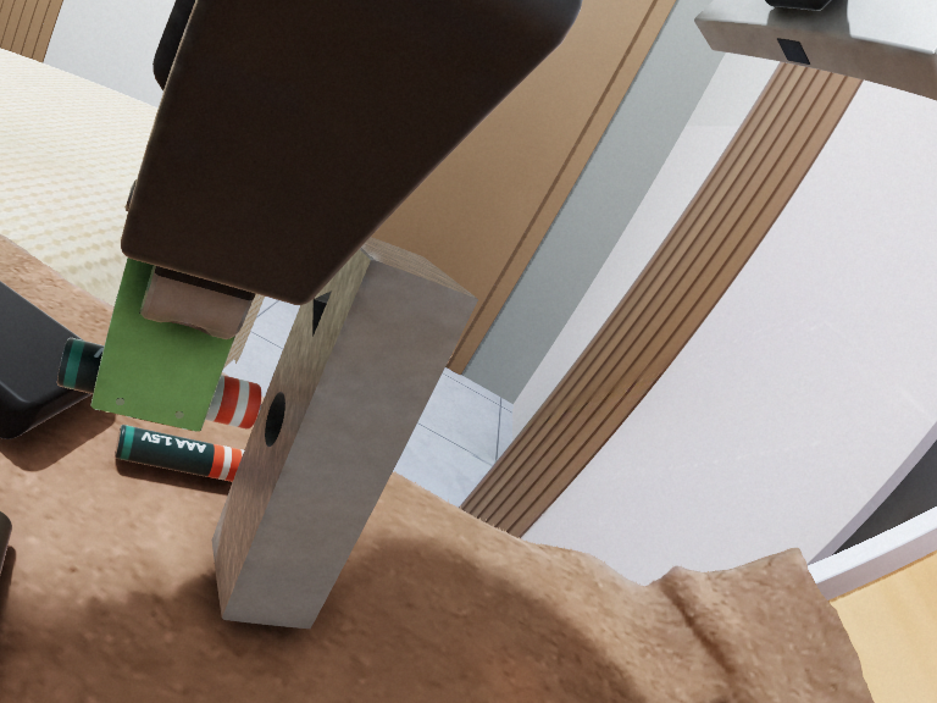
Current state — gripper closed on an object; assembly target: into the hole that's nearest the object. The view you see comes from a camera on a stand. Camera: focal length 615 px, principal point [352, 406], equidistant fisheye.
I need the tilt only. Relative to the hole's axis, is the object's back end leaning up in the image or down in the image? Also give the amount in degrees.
0°
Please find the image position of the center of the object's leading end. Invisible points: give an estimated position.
[259, 407]
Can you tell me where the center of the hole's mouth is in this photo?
[274, 419]
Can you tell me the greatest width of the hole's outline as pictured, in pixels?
56 px
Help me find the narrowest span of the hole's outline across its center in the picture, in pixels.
16 px
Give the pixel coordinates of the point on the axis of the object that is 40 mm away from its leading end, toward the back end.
[81, 365]
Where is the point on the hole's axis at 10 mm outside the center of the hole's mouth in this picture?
[232, 409]
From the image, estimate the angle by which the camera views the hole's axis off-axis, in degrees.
73°
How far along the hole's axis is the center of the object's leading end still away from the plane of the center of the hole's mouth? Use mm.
4 mm
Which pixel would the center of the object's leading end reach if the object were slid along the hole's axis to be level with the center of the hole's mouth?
[277, 412]
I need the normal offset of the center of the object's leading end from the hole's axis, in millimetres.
2 mm
